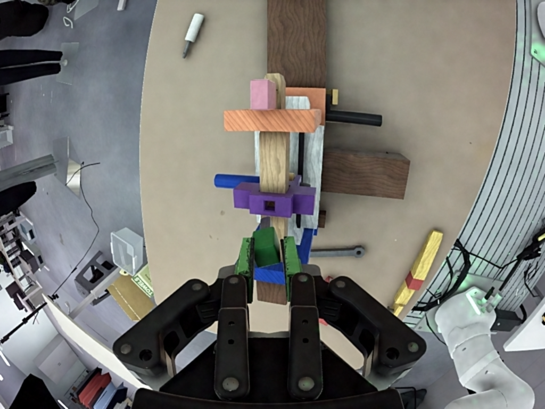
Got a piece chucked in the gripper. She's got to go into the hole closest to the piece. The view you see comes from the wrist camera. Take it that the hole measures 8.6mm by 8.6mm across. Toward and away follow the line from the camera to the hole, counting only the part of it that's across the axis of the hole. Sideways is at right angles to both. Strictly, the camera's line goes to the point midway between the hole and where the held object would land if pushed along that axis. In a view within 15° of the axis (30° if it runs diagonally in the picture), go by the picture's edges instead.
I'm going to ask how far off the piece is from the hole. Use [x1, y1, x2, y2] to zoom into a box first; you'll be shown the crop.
[210, 160, 310, 260]
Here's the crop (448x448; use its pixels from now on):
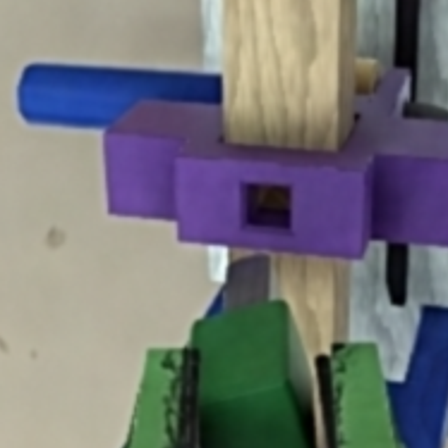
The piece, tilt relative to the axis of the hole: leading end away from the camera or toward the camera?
away
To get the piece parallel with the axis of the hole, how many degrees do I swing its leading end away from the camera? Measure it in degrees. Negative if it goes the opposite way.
-7
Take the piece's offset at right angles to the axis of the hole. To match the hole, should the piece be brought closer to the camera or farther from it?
Closer
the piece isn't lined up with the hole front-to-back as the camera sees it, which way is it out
back, away from the camera
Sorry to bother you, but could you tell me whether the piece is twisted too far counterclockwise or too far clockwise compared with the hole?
Counterclockwise
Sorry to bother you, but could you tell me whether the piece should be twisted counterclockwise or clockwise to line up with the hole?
Clockwise
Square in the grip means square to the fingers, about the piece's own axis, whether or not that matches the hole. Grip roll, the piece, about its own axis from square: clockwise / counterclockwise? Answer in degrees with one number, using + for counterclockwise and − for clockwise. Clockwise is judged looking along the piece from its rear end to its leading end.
16
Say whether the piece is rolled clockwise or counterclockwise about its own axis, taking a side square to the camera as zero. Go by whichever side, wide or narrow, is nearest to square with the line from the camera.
counterclockwise
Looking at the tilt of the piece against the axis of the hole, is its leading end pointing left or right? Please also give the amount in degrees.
left, 12 degrees
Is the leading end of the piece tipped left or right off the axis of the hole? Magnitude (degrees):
left, 12 degrees
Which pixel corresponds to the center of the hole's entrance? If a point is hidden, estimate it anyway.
(267, 208)
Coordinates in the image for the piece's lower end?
(254, 267)
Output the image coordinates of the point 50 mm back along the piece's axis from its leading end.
(249, 428)
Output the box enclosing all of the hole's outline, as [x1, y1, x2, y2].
[242, 182, 292, 233]
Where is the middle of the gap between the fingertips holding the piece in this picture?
(259, 398)
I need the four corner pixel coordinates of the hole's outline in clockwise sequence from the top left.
(242, 182), (292, 187), (292, 233), (243, 228)
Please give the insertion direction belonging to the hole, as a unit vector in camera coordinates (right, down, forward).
[0.23, -0.39, 0.89]
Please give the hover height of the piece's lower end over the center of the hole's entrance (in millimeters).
9.4 mm
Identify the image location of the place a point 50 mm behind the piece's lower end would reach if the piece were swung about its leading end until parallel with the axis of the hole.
(164, 423)
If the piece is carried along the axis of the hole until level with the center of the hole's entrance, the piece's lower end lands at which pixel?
(267, 244)
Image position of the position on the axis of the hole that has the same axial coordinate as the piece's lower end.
(254, 229)
